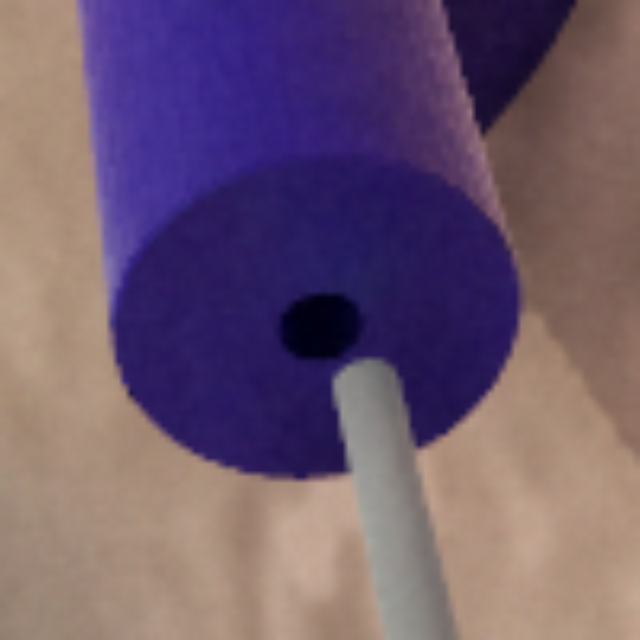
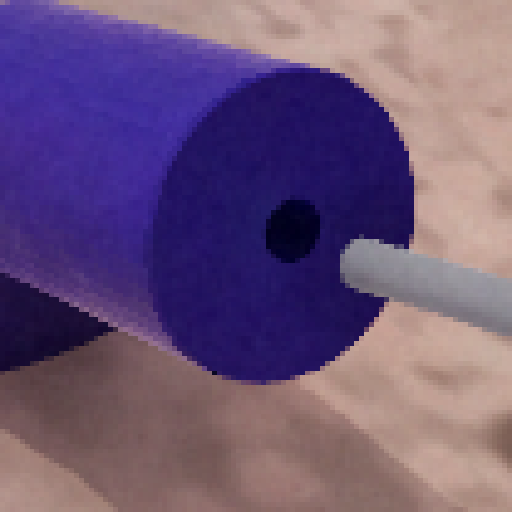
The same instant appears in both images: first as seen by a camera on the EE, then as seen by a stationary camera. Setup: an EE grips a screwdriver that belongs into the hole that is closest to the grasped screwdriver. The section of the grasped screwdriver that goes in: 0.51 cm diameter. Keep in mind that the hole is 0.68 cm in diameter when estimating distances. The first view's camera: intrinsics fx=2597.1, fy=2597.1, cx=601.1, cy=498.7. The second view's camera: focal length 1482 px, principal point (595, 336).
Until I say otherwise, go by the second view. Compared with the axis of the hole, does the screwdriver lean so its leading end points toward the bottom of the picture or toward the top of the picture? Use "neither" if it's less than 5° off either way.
neither

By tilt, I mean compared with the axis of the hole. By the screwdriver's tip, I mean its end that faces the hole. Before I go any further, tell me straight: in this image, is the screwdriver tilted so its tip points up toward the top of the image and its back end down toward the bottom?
No
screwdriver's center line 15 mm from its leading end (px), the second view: (467, 295)
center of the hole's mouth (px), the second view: (293, 230)

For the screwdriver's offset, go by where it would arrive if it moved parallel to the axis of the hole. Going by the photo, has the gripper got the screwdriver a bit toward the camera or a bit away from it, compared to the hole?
A bit away from the camera, 2.6 mm.
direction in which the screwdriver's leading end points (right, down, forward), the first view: [-0.20, -0.63, 0.75]
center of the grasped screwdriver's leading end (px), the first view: (366, 385)
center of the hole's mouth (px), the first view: (320, 327)
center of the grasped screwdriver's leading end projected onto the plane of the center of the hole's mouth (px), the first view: (353, 322)
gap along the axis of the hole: 8.1 mm
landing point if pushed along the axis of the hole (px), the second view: (309, 244)
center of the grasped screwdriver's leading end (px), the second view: (359, 263)
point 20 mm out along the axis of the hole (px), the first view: (352, 491)
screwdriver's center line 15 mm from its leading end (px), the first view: (393, 505)
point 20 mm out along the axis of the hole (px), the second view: (424, 279)

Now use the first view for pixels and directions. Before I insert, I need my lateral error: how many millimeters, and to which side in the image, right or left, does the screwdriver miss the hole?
2.7 mm, right
